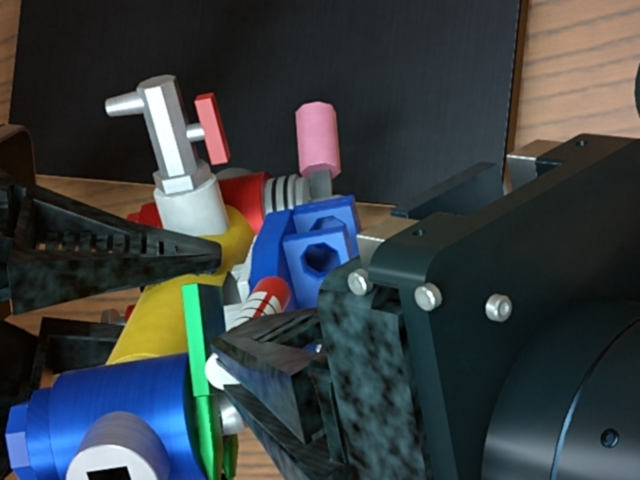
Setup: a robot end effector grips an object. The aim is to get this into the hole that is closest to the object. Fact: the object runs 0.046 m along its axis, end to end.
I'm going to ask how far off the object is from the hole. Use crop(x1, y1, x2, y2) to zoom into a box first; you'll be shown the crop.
crop(200, 150, 390, 340)
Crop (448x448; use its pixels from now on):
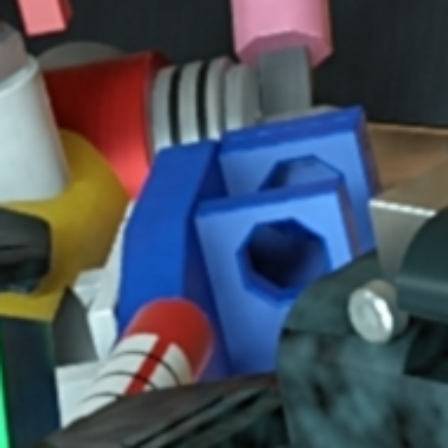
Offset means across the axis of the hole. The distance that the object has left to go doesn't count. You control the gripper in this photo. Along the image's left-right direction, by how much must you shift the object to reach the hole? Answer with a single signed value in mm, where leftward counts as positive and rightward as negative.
-8.9 mm
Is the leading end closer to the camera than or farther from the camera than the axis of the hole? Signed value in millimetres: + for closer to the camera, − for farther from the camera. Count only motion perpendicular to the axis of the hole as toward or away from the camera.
2.9
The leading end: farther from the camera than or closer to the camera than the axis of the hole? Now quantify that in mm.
2.9 mm closer
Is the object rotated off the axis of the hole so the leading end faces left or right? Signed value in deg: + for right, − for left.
6
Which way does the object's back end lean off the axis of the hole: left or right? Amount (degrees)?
6° left
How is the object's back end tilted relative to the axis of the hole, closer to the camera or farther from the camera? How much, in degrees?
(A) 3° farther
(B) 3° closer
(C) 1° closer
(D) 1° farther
A
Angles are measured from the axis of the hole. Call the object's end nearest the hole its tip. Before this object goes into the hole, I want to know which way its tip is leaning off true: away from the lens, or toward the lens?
Toward the lens
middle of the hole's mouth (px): (284, 262)
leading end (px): (178, 326)
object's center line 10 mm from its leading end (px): (154, 365)
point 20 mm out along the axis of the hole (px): (263, 332)
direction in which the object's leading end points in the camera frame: [0.23, -0.38, 0.90]
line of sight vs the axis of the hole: 24°
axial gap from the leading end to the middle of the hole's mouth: 31.6 mm
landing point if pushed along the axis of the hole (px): (218, 216)
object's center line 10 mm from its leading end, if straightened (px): (164, 364)
